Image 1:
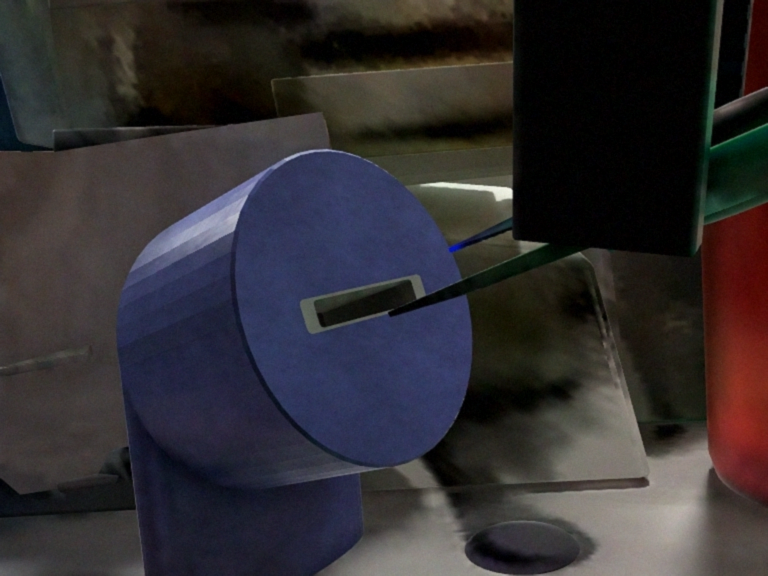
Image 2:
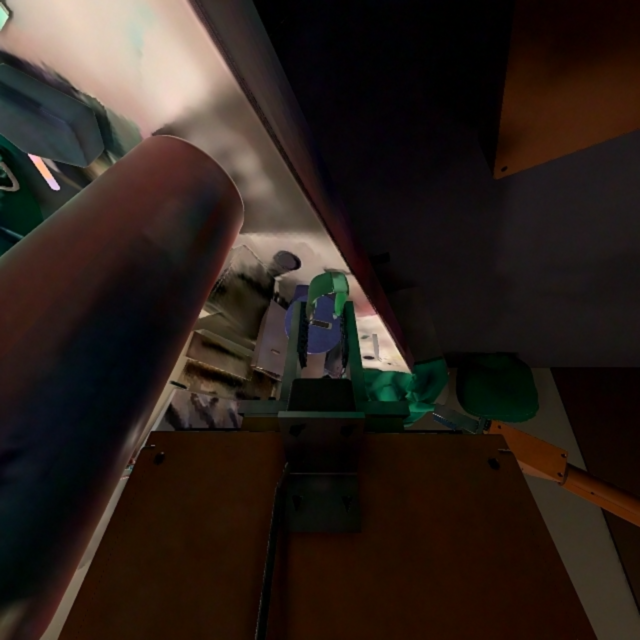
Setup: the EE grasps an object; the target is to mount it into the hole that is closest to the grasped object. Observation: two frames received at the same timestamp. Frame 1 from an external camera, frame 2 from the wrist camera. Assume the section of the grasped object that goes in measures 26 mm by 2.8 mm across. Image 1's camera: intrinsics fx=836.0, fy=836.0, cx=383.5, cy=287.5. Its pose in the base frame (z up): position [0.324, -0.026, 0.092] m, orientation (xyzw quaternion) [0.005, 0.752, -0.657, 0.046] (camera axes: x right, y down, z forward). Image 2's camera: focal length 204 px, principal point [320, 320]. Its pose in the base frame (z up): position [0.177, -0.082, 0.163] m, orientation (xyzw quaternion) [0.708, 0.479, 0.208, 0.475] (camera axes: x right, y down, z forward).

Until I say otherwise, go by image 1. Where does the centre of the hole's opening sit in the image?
[368, 301]
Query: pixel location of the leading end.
[417, 281]
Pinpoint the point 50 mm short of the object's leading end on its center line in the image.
[685, 172]
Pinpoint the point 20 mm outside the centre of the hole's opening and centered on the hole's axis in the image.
[444, 274]
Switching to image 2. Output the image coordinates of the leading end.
[321, 321]
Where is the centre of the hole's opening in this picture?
[315, 322]
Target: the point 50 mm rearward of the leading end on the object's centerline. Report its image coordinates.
[324, 311]
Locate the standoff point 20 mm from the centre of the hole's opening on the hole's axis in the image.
[317, 319]
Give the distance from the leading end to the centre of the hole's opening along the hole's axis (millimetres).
17.2 mm
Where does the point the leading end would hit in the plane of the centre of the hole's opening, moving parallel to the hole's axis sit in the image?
[319, 323]
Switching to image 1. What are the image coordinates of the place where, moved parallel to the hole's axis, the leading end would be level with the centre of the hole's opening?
[353, 305]
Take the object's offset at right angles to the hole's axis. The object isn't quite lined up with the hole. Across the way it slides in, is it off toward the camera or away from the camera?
toward
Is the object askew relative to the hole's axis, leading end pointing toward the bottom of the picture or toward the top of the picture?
Down
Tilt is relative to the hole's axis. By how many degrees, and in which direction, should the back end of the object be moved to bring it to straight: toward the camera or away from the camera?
5.7°, toward the camera
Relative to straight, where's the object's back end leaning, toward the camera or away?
It's leaning away from the camera.
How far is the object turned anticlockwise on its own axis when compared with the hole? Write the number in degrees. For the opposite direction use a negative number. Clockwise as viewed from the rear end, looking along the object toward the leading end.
21.0
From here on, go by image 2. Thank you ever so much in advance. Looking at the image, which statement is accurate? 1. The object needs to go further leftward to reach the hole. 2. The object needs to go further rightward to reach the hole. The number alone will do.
1
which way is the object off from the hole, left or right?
right
